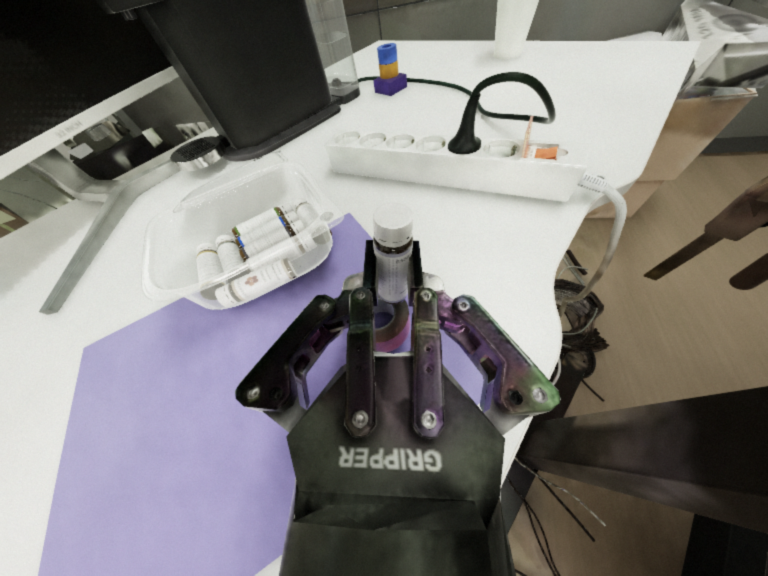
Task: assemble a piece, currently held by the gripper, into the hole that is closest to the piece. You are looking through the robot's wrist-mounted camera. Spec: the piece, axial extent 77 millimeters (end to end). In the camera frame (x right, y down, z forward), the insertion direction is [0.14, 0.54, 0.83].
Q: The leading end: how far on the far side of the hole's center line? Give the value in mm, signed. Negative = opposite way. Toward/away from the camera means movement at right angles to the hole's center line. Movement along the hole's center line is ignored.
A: 7
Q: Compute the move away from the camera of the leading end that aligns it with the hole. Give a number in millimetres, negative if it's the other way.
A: -7
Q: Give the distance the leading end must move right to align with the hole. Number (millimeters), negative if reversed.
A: -16
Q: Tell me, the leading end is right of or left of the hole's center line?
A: right
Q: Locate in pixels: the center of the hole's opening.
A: [378, 313]
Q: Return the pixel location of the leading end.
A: [392, 292]
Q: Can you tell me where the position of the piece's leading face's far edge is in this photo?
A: [389, 280]
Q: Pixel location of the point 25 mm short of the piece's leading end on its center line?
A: [392, 273]
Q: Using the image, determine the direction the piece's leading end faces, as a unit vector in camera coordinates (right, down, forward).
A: [0.03, 0.54, 0.84]
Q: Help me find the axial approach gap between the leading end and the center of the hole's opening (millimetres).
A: 14
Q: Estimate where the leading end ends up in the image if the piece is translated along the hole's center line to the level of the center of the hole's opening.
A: [394, 300]
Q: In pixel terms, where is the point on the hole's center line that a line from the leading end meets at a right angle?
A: [375, 305]
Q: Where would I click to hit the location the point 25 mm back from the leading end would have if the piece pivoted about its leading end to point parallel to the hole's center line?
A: [388, 273]
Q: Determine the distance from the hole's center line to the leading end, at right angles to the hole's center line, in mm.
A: 17
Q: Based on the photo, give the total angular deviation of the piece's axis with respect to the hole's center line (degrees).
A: 7
